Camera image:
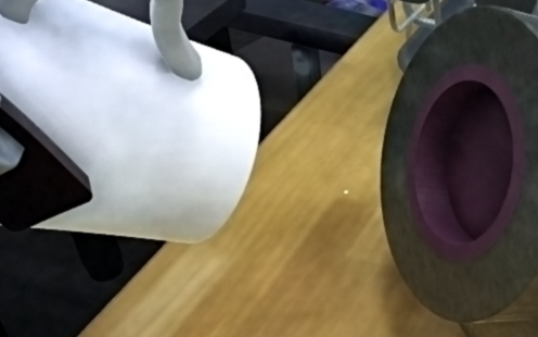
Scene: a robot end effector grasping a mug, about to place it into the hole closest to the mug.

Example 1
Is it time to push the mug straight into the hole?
No. Tilt the mug's rear end 7 deg down in the image and 7 deg away from the camera, pivoting on its leading end. Move the mug 4.1 mm up in the image and 8.0 mm towards the camera. Then guide it straight in.

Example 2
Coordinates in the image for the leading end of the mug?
(209, 148)

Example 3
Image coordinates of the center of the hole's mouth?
(459, 161)

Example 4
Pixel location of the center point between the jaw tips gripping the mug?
(57, 126)

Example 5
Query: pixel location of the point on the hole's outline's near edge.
(512, 166)

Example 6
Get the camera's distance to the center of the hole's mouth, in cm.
31.8 cm

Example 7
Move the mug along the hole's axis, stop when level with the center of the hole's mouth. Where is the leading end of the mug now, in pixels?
(447, 170)
